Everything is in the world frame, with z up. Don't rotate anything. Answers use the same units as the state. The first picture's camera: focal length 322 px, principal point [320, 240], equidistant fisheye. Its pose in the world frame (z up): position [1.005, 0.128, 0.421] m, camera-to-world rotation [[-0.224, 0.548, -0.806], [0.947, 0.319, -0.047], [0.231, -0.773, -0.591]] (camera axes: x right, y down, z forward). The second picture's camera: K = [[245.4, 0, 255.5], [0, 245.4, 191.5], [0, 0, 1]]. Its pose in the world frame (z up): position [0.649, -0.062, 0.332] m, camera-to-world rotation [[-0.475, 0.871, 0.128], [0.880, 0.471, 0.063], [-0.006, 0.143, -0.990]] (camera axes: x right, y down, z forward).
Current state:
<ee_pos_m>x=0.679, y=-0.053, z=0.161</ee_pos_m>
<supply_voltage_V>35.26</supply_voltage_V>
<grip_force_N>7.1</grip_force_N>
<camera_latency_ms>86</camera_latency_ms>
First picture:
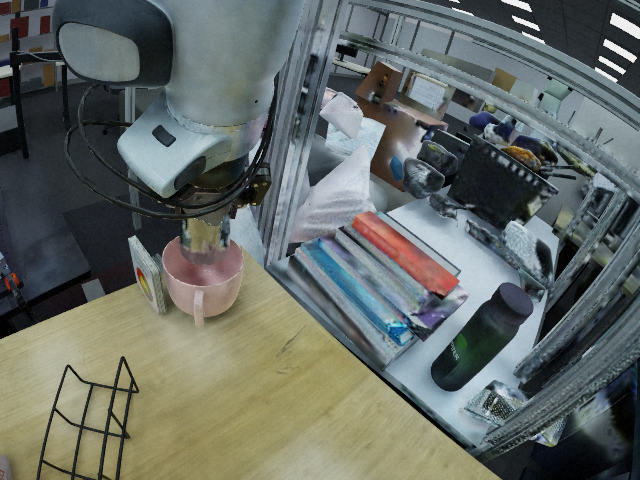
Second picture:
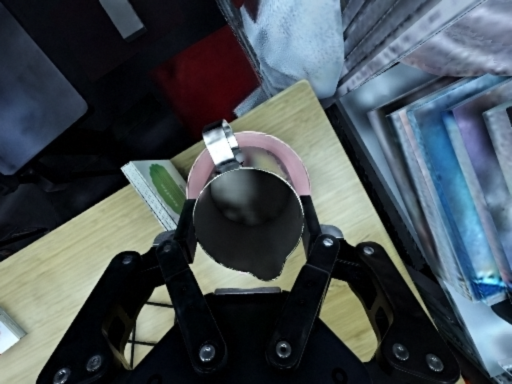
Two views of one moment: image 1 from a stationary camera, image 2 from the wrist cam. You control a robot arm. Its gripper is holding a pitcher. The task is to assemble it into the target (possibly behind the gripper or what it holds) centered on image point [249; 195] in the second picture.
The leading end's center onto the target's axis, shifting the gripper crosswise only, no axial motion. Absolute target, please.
x=0.688, y=-0.050, z=0.161
